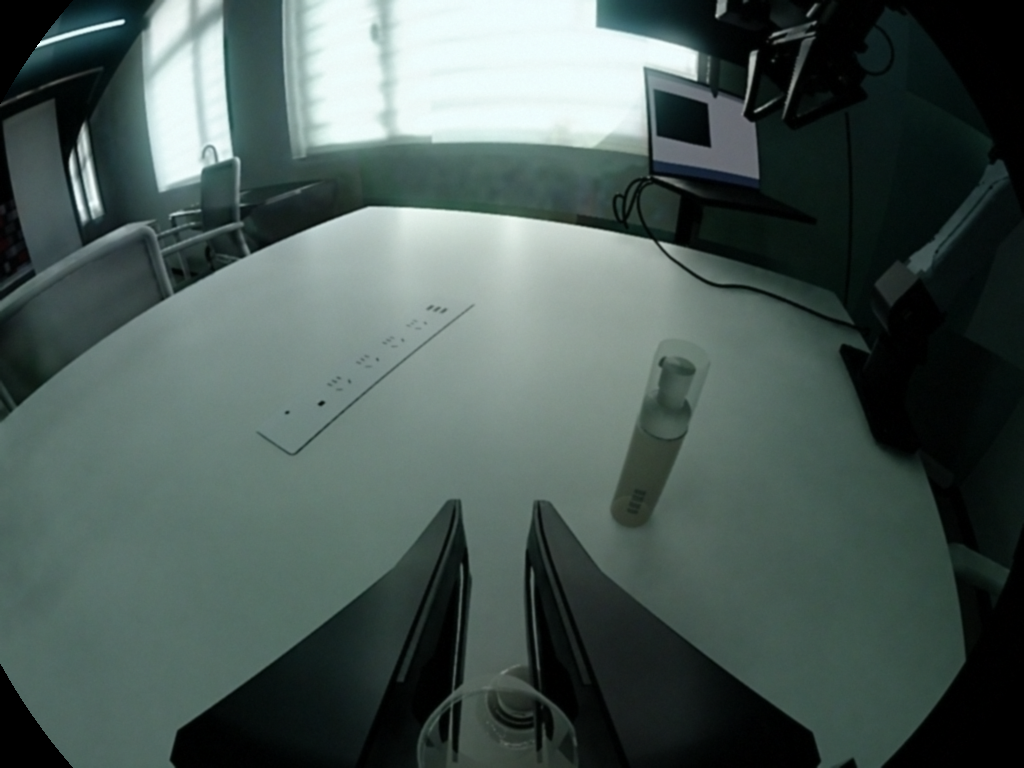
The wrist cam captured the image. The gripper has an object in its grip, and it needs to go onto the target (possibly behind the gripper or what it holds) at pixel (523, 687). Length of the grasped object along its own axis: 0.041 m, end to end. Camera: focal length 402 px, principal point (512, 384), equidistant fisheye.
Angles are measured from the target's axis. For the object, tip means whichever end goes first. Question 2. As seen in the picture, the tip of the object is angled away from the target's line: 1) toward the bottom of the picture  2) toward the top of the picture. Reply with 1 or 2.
2
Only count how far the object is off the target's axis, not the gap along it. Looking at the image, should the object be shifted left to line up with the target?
No
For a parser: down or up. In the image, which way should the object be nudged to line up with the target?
up
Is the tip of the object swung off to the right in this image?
No.
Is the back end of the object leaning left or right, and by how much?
Right, 2°
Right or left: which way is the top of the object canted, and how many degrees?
Right, 2 degrees
